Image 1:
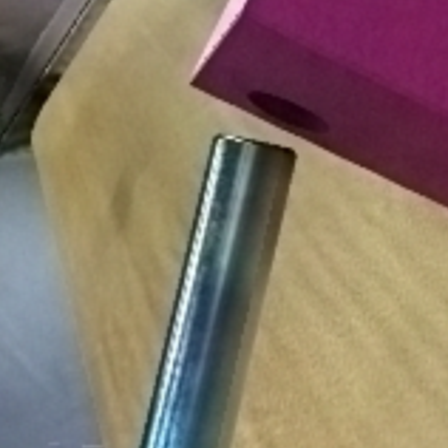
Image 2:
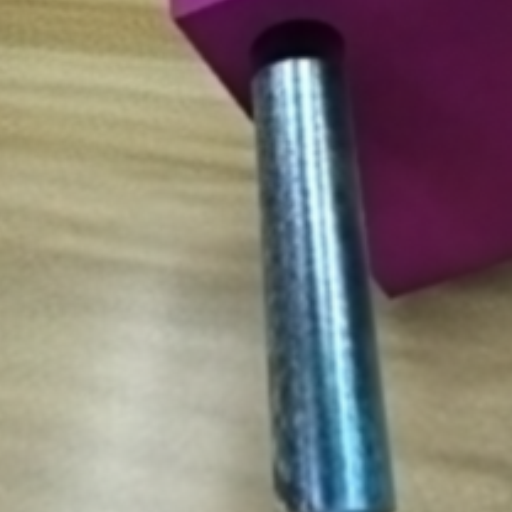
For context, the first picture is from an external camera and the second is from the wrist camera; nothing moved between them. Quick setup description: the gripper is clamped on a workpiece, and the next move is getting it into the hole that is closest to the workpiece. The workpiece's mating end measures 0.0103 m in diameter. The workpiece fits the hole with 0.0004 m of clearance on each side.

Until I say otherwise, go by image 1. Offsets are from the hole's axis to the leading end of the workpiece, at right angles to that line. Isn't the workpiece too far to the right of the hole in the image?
No

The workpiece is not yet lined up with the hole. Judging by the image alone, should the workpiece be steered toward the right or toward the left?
Toward the right

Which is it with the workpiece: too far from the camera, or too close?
Too close to the camera, 1 mm.

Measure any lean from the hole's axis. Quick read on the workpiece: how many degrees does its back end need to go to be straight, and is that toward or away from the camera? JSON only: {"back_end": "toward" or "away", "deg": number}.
{"back_end": "toward", "deg": 9.8}

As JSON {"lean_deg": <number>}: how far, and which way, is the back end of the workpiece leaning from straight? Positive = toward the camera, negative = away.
{"lean_deg": -9.8}

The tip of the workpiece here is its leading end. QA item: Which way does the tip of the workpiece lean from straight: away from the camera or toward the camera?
The tip leans 9.8° toward the camera.

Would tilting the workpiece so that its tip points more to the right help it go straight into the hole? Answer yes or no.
yes

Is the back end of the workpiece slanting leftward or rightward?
It slants rightward.

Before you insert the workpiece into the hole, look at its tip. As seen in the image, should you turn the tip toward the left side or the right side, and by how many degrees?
The right side, 12.2 degrees
